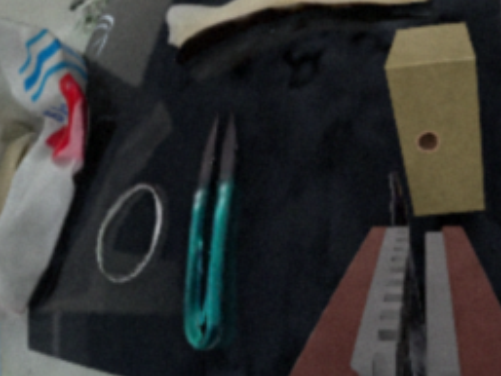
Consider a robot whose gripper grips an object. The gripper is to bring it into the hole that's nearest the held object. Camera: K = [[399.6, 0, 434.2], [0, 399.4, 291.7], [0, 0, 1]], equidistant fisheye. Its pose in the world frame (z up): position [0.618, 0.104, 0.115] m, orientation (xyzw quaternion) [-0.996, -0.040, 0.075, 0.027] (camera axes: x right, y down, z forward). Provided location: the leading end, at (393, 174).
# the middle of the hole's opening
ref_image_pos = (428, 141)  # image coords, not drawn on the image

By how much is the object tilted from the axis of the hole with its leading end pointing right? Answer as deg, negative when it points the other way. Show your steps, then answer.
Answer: Leading end at (393, 174)
30 mm back along its center line: (411, 276)
If it were straight, that would be at (382, 261)
The difference has a component of 29.0 px right
At about 4.92 px/mm, that's 29.0 / 4.92 = 5.9 mm
Its rear end leans asin(5.9 / 30) = 11° that way, so its leading end points left
Answer: -11
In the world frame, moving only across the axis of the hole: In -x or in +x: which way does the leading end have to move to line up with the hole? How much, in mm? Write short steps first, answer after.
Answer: Move right ≈ 8.0 mm, along [0.97, 0.02, -0.23]
Move away from the camera ≈ -7.3 mm, along [-0.18, -0.59, -0.79]
x: 8.0 × 0.97 + -7.3 × -0.18 = 9.1 mm
Answer: 9.1 mm +x
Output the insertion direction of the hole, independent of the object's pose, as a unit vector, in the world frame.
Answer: [-0.15, 0.81, -0.57]
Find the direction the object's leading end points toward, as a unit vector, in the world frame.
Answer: [-0.31, 0.87, -0.37]
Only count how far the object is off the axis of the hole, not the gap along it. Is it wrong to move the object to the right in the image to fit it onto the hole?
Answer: No
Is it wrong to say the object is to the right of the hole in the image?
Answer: Yes
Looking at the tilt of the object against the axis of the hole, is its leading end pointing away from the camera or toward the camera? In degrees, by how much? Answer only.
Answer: 10 degrees toward
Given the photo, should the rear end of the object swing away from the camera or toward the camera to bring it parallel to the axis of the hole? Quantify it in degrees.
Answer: 10 degrees toward
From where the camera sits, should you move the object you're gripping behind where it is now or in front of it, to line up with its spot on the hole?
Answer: In front
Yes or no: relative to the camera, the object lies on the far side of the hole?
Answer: Yes
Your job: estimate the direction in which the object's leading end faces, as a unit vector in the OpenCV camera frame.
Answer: [-0.18, -0.87, 0.46]
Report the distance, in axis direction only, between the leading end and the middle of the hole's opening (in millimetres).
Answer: 5.4
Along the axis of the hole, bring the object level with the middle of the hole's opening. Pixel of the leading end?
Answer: (395, 162)
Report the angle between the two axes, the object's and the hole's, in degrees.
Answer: 15
